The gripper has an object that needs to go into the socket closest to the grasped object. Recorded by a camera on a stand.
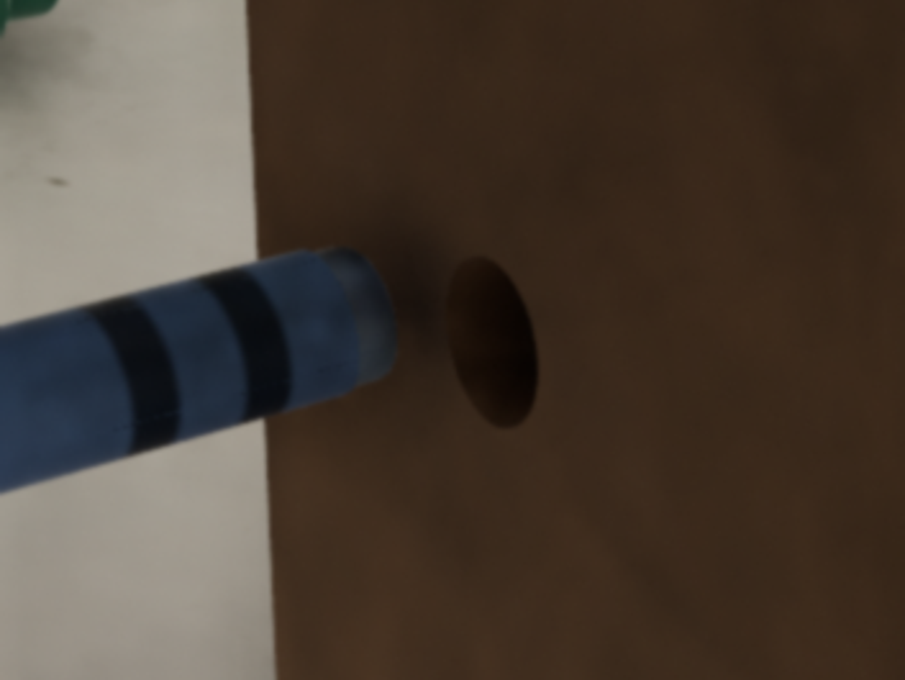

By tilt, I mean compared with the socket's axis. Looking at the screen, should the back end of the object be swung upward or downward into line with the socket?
upward
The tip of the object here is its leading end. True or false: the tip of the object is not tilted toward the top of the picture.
False
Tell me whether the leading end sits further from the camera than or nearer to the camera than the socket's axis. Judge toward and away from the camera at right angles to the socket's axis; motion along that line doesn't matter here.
further
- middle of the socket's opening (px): (491,342)
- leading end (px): (366,310)
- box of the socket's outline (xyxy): [446, 256, 537, 428]
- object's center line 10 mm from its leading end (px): (181,360)
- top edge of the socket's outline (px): (472,256)
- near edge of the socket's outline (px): (534,334)
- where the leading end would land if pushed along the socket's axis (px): (416,300)
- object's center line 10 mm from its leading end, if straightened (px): (178,347)
